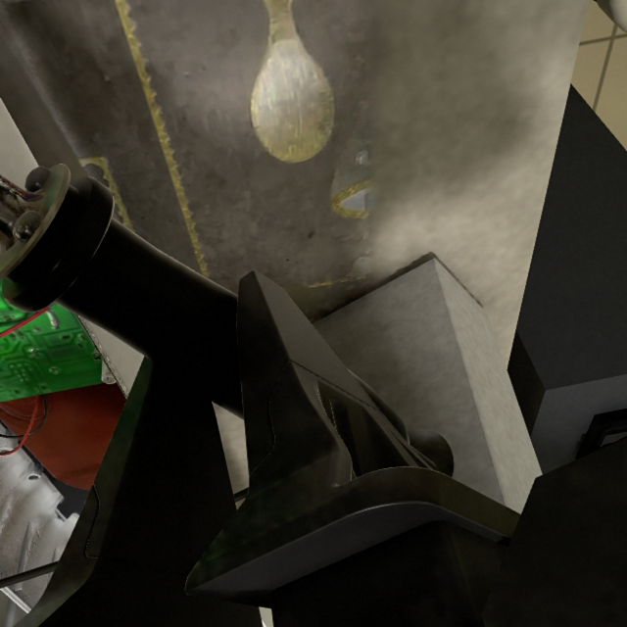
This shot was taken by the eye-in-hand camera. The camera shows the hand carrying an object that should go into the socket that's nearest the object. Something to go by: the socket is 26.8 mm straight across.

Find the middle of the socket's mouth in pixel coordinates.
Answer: (416, 467)

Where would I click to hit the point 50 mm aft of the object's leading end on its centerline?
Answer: (319, 406)

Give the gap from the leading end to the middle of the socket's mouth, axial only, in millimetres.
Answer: 17.8 mm

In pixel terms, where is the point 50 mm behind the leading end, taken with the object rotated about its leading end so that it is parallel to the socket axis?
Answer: (326, 415)

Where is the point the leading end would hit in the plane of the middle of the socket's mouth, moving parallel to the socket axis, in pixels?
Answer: (453, 488)

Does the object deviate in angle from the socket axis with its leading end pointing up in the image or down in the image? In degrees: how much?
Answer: down, 1°

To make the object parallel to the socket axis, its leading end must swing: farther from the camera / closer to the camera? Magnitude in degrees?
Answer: farther, 4°

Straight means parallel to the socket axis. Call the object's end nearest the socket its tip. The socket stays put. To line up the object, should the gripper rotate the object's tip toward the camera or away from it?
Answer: Rotate the tip 4° away from the camera.

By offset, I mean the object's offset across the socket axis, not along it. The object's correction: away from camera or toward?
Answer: Away from the camera.

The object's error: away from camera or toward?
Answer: Toward the camera.

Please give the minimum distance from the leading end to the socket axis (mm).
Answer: 15.5 mm
